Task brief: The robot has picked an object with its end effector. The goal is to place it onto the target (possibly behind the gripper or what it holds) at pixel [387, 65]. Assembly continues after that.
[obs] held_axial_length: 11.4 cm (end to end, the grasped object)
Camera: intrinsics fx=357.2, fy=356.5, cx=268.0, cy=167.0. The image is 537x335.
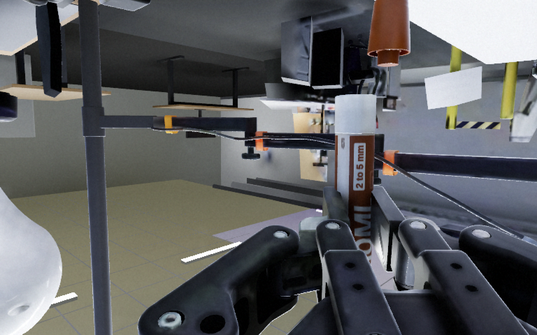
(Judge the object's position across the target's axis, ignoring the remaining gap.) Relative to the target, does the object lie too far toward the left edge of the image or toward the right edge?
It lies too far toward the left edge.
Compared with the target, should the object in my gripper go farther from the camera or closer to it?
It should go farther from the camera.
